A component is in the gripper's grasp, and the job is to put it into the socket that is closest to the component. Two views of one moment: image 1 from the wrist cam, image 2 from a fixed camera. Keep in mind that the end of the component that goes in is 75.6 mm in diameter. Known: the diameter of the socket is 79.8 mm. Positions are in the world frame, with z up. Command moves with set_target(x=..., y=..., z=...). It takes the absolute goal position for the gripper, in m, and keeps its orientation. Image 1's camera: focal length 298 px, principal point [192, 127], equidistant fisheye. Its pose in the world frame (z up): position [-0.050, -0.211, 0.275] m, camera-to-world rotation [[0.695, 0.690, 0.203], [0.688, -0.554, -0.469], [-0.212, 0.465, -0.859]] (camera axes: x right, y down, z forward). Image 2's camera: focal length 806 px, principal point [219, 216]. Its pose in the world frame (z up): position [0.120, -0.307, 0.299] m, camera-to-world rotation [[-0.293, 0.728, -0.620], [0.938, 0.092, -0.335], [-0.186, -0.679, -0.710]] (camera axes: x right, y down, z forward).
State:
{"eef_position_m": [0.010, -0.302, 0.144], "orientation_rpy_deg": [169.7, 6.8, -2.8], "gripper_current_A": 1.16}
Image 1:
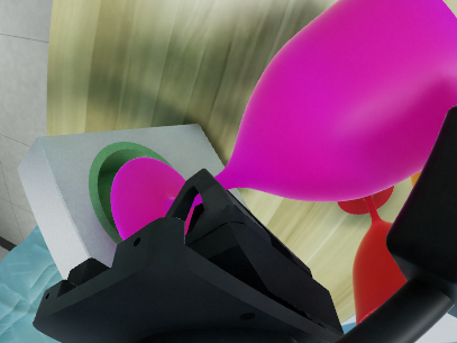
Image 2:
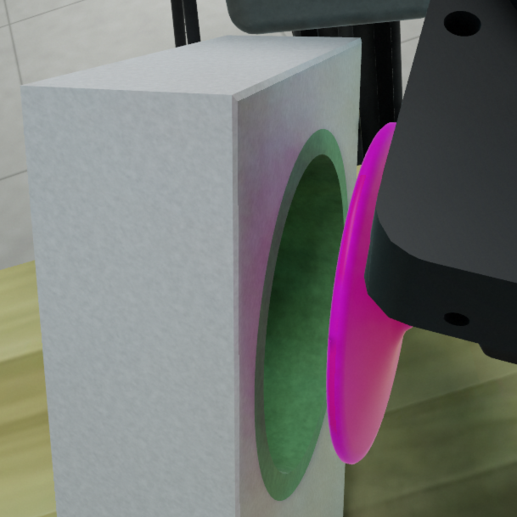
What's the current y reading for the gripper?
-0.302
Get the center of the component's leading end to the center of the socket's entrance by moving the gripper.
set_target(x=0.004, y=-0.320, z=0.124)
